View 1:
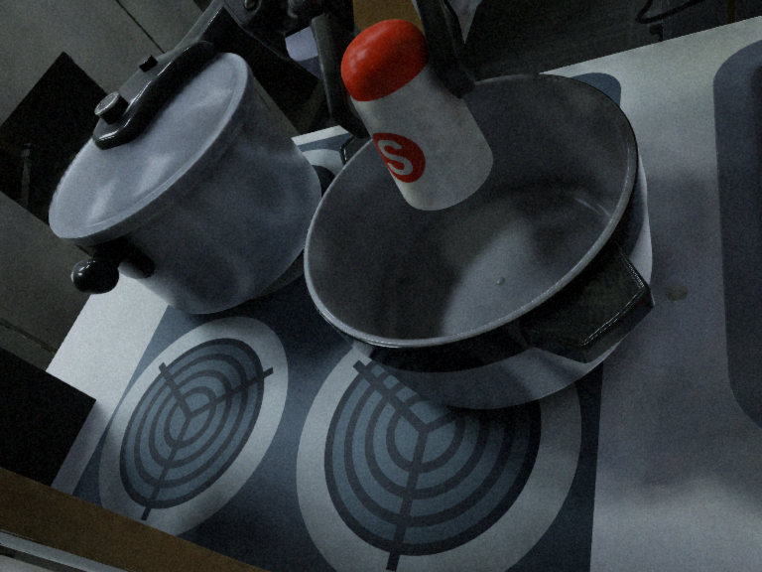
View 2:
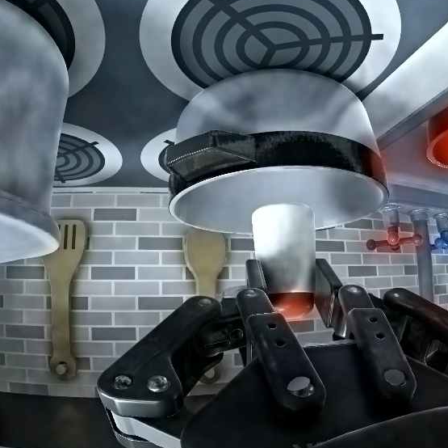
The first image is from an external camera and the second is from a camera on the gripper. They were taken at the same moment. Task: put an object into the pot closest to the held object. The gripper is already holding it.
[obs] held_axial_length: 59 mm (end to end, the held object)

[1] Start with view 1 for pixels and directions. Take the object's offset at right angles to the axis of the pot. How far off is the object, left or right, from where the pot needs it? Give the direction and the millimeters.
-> 2.7 mm right
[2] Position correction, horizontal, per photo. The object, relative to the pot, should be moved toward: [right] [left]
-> Left
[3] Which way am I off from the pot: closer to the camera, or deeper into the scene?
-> Deeper into the scene.
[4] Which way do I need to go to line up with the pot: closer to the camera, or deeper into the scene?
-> Closer to the camera.
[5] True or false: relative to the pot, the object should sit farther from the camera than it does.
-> False
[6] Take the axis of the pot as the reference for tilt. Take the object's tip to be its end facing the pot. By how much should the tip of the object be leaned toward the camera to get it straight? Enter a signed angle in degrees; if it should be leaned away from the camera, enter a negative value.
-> -4°
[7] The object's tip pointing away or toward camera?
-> toward
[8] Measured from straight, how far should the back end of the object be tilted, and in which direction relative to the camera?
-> 4°, toward the camera
